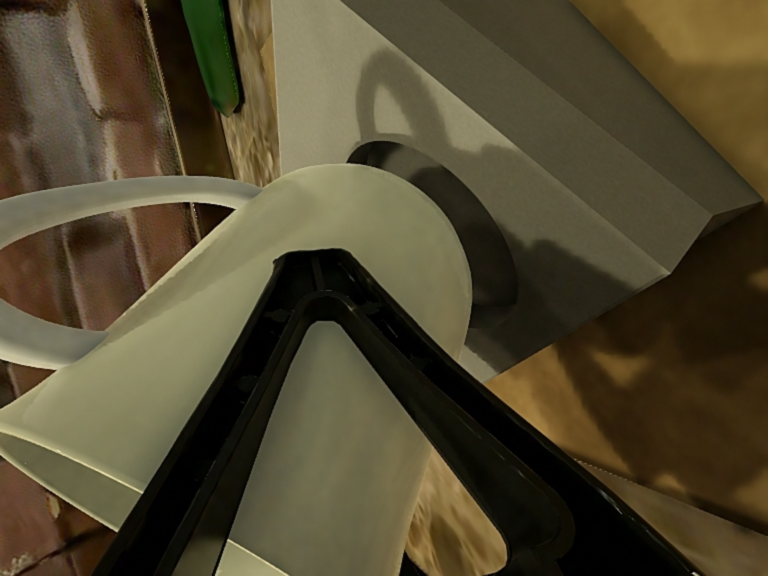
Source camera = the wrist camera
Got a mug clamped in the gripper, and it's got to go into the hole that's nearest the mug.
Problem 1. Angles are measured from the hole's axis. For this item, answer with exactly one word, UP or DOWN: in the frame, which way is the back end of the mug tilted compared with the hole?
DOWN
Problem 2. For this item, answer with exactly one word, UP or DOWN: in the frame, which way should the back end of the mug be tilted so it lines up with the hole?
UP
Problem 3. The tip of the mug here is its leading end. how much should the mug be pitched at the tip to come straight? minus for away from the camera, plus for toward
+19°
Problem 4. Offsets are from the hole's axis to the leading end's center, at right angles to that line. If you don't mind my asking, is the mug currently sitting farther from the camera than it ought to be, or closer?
farther
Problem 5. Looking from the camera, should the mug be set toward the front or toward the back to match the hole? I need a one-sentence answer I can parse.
It should be set toward the front.
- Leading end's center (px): x=370, y=249
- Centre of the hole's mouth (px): x=421, y=243
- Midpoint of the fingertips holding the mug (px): x=316, y=370
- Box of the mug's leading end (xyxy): [284, 162, 465, 317]
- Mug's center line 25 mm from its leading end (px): x=338, y=301
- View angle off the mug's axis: 47°
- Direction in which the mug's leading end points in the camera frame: [0.37, -0.68, 0.64]
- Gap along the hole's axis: 14.5 mm
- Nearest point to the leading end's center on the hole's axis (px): x=392, y=269
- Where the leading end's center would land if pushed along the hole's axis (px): x=399, y=225
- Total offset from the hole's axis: 10.1 mm
